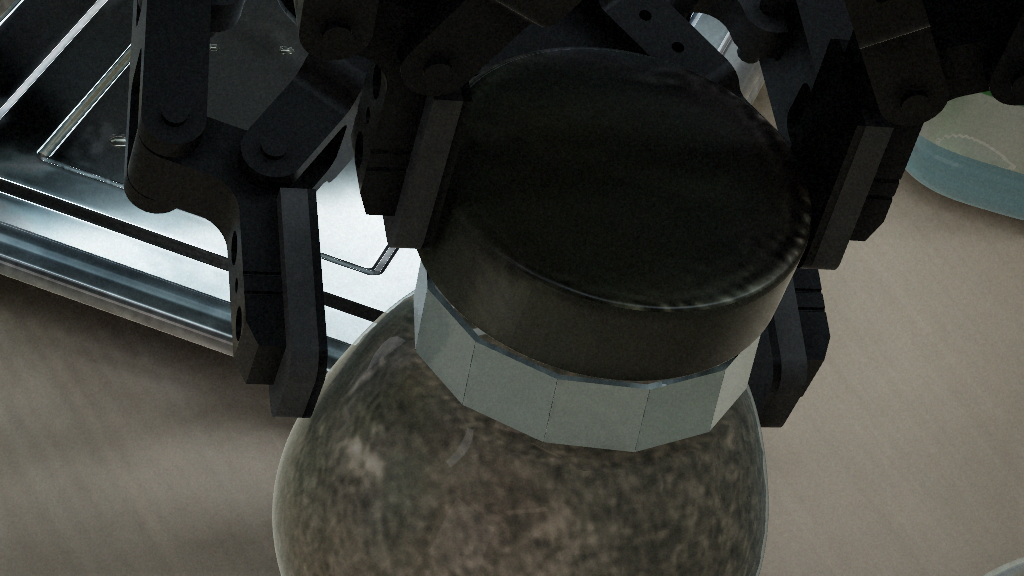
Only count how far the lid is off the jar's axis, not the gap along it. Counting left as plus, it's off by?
1 mm

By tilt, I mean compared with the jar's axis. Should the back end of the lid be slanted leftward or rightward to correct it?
It should be slanted leftward.

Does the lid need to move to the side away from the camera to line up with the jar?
No

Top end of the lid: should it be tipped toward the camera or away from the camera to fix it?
away

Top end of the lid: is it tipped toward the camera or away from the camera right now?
toward

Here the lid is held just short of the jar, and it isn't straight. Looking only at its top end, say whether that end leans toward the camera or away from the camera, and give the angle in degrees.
Toward the camera, 7°
